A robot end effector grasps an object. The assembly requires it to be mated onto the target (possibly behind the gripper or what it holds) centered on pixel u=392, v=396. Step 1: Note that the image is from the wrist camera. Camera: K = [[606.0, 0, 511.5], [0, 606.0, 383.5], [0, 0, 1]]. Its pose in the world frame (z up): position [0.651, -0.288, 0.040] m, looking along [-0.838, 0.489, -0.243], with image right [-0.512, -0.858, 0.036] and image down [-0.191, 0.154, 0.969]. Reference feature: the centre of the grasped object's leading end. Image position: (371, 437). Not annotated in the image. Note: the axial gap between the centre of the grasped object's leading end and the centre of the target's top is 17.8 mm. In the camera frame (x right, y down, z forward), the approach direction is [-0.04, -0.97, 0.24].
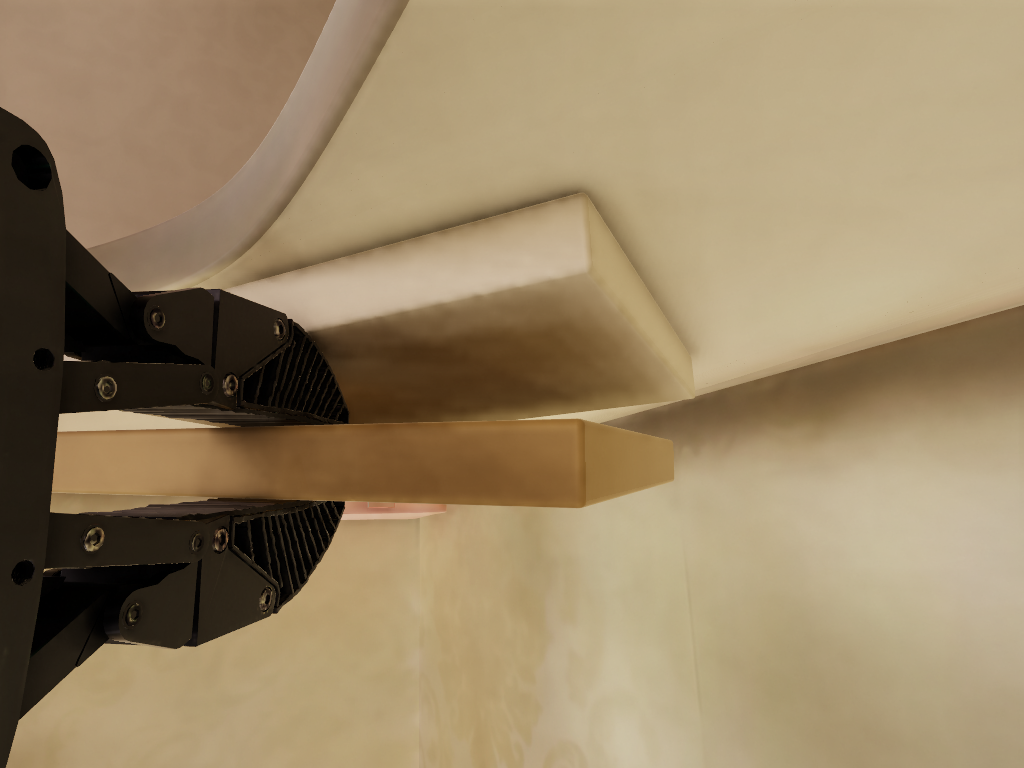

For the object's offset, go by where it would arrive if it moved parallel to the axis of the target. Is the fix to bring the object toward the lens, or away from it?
Away from the lens, 9 mm.
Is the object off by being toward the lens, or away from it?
Toward the lens, 9 mm.
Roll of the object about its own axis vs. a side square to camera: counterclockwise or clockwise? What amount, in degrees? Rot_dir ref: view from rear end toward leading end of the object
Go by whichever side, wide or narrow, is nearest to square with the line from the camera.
34° counterclockwise
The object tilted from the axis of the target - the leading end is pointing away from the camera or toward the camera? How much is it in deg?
7° toward
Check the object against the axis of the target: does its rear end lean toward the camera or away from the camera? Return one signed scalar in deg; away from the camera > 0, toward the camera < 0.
7
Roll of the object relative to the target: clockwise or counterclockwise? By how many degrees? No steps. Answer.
3° clockwise
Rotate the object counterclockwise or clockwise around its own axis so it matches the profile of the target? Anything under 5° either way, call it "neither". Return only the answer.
neither
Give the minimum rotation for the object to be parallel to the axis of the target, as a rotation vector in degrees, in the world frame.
[5, 5, 0]
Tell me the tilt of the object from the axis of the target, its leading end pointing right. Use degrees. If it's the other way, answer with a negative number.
1
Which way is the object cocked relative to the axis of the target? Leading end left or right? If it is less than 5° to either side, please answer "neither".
neither
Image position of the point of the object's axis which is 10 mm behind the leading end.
(370, 463)
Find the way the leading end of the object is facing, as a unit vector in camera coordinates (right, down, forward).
[0.00, -0.99, 0.12]
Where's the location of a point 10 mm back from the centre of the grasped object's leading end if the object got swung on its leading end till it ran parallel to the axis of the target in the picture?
(370, 463)
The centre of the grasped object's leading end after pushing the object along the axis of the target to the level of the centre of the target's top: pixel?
(371, 391)
